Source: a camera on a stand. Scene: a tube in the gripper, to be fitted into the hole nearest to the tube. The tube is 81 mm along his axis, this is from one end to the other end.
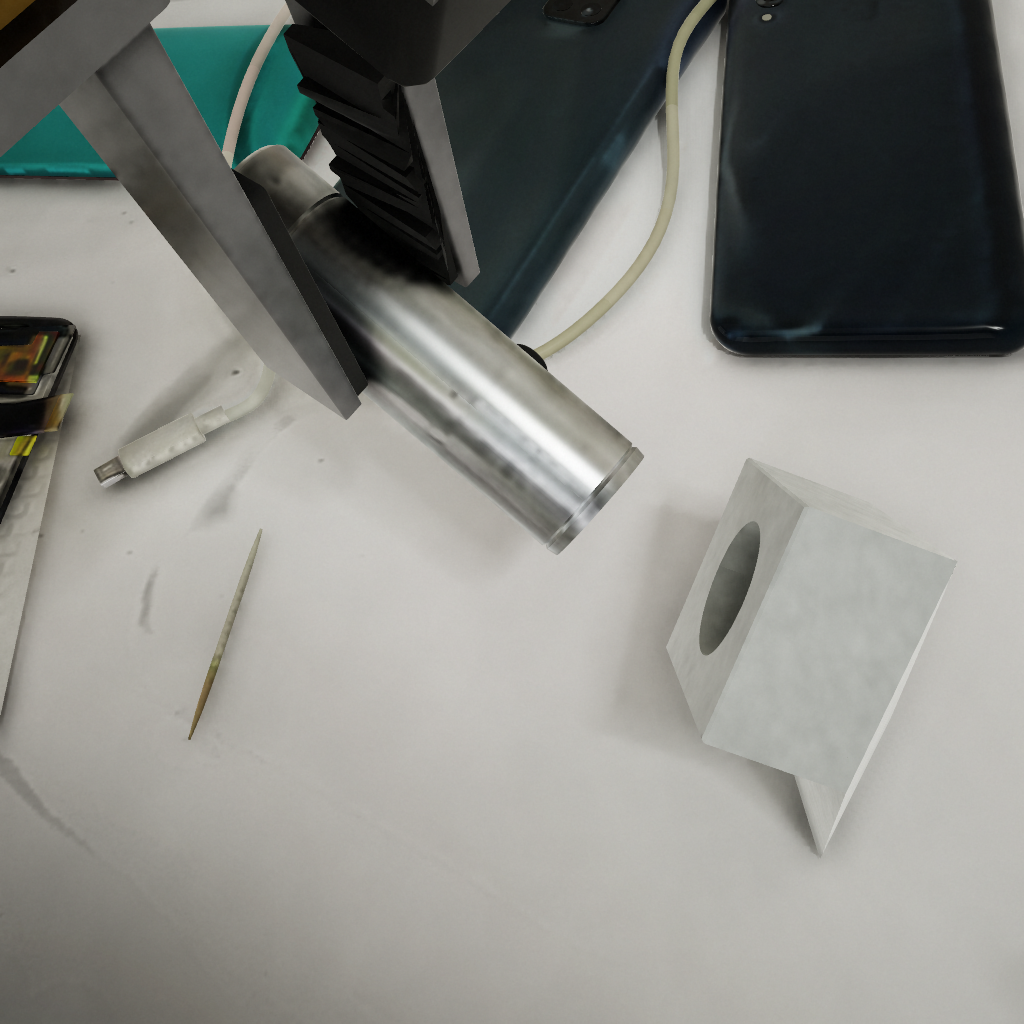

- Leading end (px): (600, 506)
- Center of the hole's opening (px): (728, 588)
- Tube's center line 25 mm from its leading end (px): (490, 410)
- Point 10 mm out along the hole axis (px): (674, 568)
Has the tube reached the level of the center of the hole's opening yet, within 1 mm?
No
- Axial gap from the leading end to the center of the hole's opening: 2.58 cm
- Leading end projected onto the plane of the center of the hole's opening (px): (739, 556)
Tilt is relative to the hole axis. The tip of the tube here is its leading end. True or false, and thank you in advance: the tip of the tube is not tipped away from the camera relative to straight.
True
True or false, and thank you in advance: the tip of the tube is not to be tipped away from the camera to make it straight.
False
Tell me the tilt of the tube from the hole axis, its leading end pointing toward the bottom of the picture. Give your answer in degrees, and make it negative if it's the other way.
21
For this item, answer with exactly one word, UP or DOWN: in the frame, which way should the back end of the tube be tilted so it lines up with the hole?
DOWN
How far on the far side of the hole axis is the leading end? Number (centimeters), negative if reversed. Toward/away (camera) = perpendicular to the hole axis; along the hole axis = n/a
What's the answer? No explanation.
0.06
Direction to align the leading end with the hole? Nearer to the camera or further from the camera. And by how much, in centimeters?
0.06 cm nearer
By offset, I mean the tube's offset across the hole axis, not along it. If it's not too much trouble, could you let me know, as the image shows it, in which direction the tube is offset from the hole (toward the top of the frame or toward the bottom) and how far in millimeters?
Toward the top of the frame, 5.7 mm
